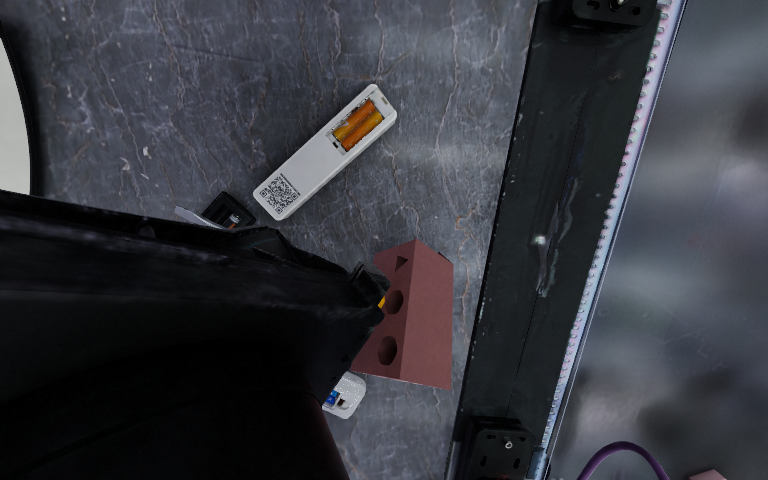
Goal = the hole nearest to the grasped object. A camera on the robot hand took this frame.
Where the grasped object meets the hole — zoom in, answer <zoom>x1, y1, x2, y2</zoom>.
<zoom>360, 240, 460, 340</zoom>
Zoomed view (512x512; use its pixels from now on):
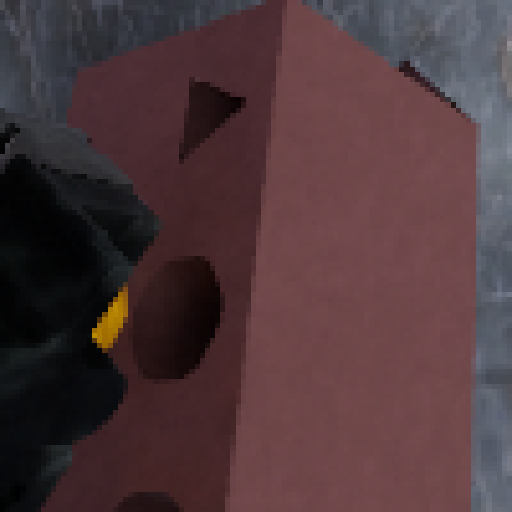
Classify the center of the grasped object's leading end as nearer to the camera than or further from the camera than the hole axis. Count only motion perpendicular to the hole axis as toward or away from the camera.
Further
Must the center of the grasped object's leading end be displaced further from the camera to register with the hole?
No
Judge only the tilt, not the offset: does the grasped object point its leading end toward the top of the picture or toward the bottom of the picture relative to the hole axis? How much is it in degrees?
1 degree down
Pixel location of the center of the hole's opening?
[175, 317]
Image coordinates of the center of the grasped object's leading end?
[112, 323]
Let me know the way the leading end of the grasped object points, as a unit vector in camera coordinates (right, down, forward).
[0.81, 0.47, 0.36]
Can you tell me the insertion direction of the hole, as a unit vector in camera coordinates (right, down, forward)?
[0.72, 0.45, 0.52]
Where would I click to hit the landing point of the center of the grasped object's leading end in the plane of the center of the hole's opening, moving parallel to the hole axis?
[137, 333]
